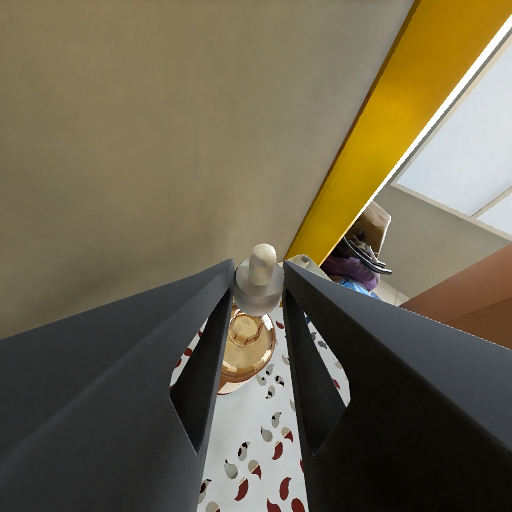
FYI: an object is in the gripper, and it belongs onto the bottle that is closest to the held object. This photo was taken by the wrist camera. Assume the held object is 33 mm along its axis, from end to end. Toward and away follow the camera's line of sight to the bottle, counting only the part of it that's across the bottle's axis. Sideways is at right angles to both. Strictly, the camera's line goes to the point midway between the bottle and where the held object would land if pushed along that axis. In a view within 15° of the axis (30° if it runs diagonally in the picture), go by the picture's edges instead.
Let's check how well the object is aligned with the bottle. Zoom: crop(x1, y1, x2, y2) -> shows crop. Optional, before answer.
crop(190, 230, 330, 370)
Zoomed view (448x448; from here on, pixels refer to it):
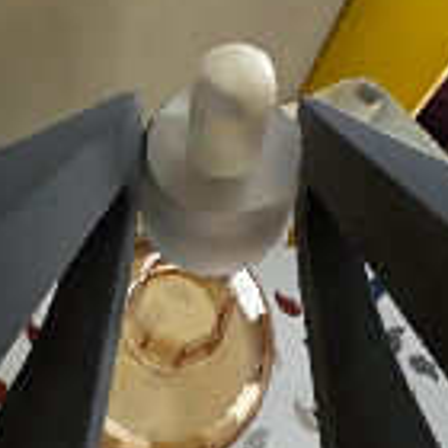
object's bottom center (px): [214, 202]
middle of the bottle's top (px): [186, 293]
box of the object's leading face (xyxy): [139, 140, 288, 276]
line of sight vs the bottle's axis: 23 degrees
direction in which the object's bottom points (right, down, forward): [-0.02, 0.64, 0.77]
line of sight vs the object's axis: 27 degrees
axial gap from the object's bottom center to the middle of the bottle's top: 22 mm
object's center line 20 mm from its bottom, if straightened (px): [245, 129]
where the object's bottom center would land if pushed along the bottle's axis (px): [189, 260]

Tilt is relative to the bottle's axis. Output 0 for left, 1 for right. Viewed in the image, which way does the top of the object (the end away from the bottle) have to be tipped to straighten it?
1

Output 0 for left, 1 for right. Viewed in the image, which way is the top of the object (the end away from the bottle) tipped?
0

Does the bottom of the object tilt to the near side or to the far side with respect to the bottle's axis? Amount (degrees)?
7 degrees to the far side

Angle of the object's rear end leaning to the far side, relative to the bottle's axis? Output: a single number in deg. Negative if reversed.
-7

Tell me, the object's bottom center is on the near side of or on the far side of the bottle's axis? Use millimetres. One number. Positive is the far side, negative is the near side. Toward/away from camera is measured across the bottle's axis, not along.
6

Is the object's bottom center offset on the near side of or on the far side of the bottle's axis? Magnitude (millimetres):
6 mm to the far side
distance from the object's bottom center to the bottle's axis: 6 mm
